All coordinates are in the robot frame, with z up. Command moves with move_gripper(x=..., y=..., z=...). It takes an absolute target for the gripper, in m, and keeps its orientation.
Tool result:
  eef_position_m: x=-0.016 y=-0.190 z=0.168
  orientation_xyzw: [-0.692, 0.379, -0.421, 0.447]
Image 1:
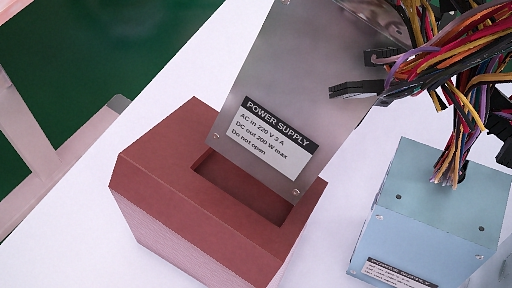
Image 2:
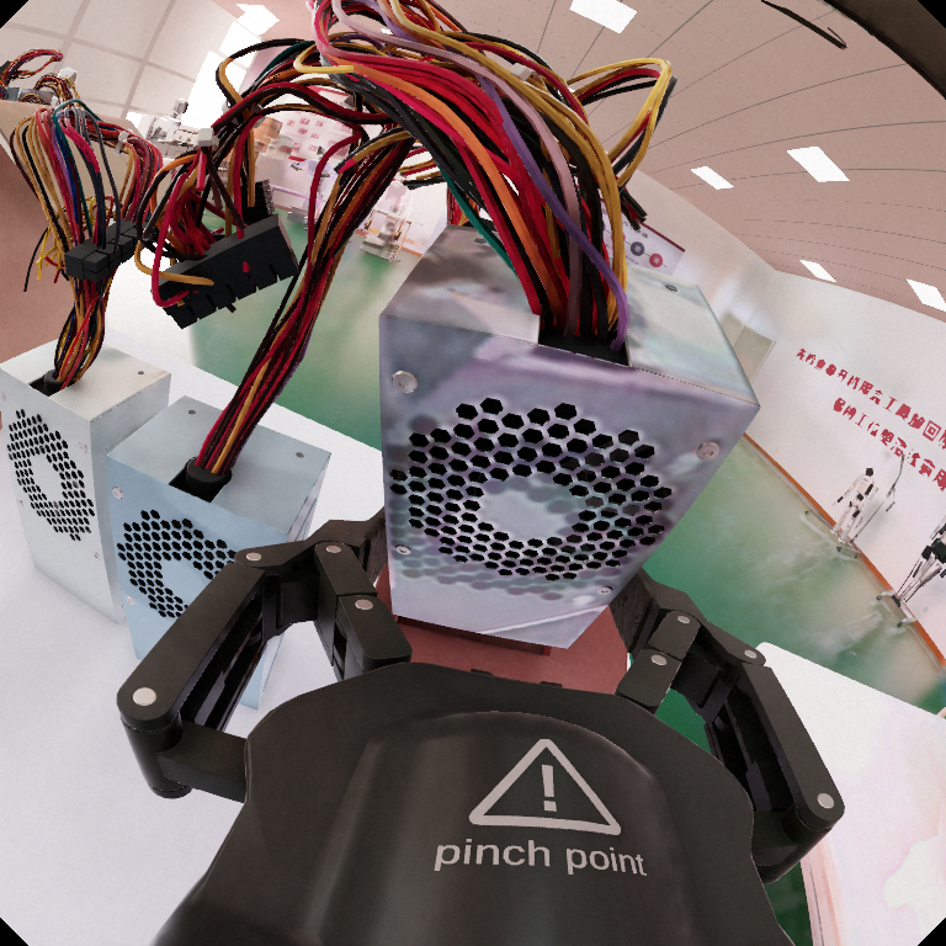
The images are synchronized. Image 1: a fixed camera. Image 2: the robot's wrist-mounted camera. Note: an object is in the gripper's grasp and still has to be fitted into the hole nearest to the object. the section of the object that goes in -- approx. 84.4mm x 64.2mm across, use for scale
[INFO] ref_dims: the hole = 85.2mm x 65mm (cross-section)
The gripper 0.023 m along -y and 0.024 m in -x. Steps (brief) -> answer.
Now at x=-0.016 y=-0.190 z=0.168
Move by x=-0.024 y=-0.023 z=0.000
x: -0.016 - 0.024 = -0.040
y: -0.190 - 0.023 = -0.213
z: 0.168 + 0.000 = 0.168
Answer: move_gripper(x=-0.040, y=-0.213, z=0.168)
